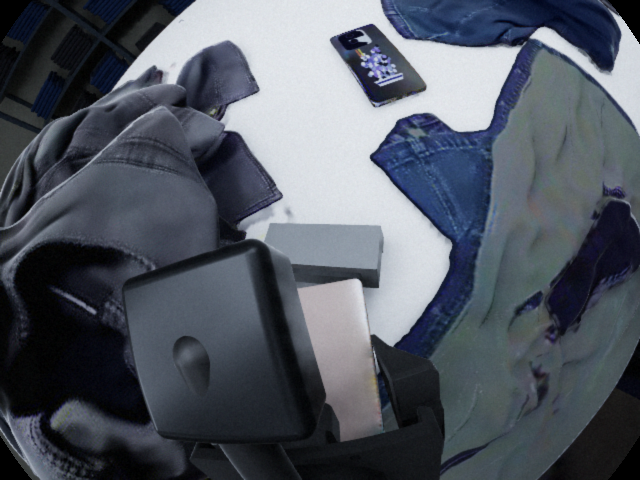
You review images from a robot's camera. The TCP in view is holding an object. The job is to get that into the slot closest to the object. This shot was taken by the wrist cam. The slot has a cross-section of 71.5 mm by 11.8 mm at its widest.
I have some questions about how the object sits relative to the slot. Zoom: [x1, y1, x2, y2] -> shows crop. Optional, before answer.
[210, 250, 430, 470]
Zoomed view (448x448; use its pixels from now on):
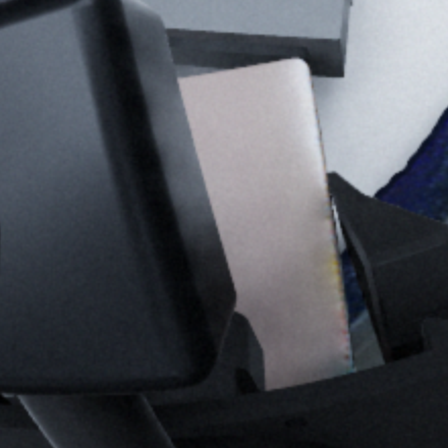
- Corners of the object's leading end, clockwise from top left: (138, 83), (301, 54), (304, 64), (146, 91)
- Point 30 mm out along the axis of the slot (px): (206, 117)
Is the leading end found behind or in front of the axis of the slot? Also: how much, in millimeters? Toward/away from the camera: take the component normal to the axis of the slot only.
Unclear from this view: probably between 4.0 mm in front and 6.0 mm behind. A closer look or another angle would help.
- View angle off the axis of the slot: 69 degrees
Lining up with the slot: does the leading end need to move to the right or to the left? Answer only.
Left
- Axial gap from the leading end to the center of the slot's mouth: 12.5 mm
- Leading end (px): (220, 74)
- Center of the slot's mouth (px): (221, 46)
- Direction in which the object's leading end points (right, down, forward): [-0.09, -0.83, 0.55]
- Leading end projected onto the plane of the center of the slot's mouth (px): (226, 45)
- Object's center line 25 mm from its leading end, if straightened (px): (208, 135)
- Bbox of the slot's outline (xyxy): [135, 33, 310, 58]
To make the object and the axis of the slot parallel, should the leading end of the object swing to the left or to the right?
Right
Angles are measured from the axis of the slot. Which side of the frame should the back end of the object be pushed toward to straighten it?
Left
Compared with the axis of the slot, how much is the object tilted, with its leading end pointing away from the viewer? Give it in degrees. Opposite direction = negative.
6
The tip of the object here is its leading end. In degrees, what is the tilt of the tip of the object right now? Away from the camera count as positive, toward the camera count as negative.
+6°
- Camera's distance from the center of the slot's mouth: 21.3 cm
